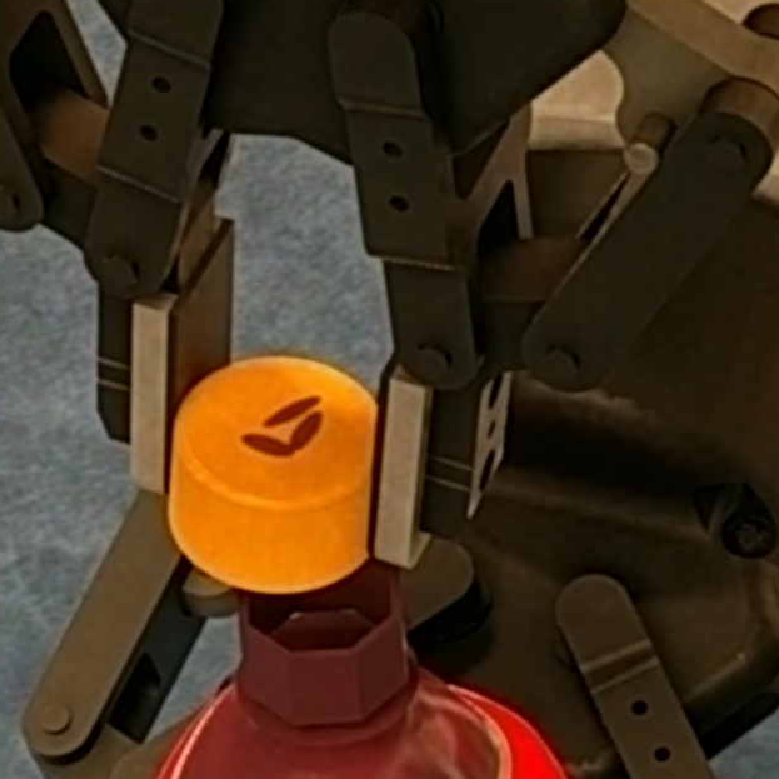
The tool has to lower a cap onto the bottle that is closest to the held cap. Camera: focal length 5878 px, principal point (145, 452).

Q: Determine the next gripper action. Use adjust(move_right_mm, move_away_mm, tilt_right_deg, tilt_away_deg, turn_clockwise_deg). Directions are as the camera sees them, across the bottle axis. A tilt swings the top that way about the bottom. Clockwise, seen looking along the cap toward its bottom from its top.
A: adjust(5.0, -5.7, -7, 0, 0)
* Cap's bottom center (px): (275, 516)
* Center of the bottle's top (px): (319, 597)
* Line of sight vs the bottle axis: 43.3 degrees
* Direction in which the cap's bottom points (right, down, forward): [-0.03, 0.70, 0.71]
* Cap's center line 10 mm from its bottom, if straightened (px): (270, 467)
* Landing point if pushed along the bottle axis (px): (281, 572)
